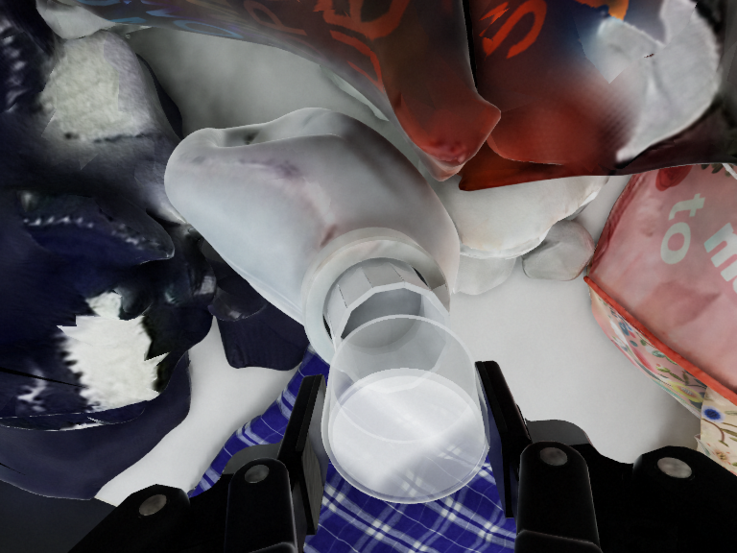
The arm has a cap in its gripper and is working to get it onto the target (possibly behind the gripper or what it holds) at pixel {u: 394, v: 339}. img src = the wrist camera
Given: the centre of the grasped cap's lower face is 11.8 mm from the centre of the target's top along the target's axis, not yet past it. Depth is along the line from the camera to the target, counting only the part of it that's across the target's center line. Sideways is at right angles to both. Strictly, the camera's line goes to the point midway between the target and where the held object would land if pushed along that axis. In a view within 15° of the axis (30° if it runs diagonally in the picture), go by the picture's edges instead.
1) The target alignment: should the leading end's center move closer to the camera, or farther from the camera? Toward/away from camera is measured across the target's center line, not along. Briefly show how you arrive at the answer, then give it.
Leading end at [402, 382], target at [394, 339]
Gap along the axis ≈ 11.8 mm
Pushed straight on, it lands at [393, 363]
Its miss has a component of 20.8 px farther from the camera
Scale that way ≈ 2.64 px/mm
Offset = 20.8 / 2.64 = 7.9 mm
Final answer: Closer
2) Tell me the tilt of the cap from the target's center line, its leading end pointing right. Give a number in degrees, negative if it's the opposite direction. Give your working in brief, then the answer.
Leading end at [402, 382]
20 mm back along its center line: [404, 423]
If it were straight, that would be at [421, 420]
The difference has a component of 17.0 px left
At about 3.75 px/mm, that's 17.0 / 3.75 = 4.5 mm
Its rear end leans asin(4.5 / 20) = 13° that way, so its leading end points right
Final answer: 13
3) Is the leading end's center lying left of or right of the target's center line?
Left
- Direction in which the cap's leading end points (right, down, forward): [0.05, -0.33, 0.94]
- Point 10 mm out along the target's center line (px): [402, 353]
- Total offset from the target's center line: 8.9 mm
